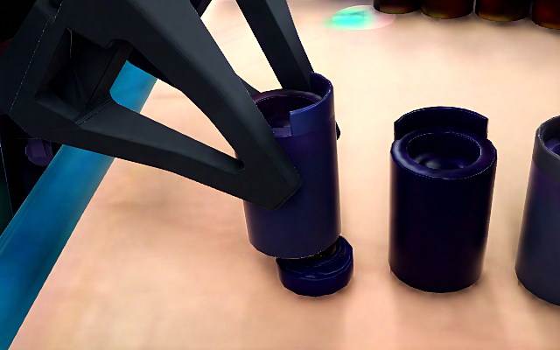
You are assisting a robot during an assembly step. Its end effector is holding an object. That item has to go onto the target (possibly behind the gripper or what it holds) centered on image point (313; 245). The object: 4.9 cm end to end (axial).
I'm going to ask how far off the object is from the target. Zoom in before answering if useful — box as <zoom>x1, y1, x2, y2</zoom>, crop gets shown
<zoom>150, 60, 430, 340</zoom>
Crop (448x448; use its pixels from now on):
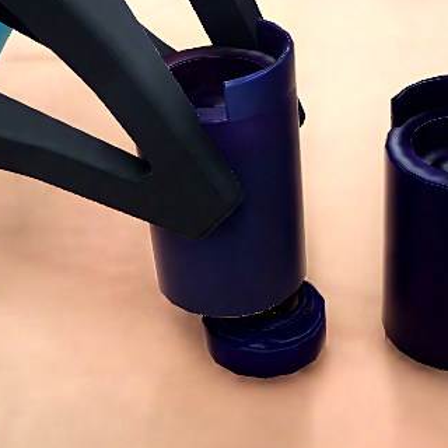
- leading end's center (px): x=232, y=271
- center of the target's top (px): x=262, y=295
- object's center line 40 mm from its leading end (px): x=212, y=95
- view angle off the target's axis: 50.0 deg
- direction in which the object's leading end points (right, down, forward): [0.10, 0.84, 0.53]
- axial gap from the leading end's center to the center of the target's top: 3.5 mm
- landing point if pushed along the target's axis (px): x=233, y=284
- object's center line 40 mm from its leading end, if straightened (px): x=217, y=97

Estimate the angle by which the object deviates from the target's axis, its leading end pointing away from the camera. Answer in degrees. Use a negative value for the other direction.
-1.5

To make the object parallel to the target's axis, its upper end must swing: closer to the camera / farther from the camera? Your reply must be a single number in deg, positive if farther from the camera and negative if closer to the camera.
-1.5

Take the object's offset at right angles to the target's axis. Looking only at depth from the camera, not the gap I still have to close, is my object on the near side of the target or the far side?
It's on the far side.

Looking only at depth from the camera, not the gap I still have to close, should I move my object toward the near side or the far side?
Toward the near side.
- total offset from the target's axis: 7.1 mm
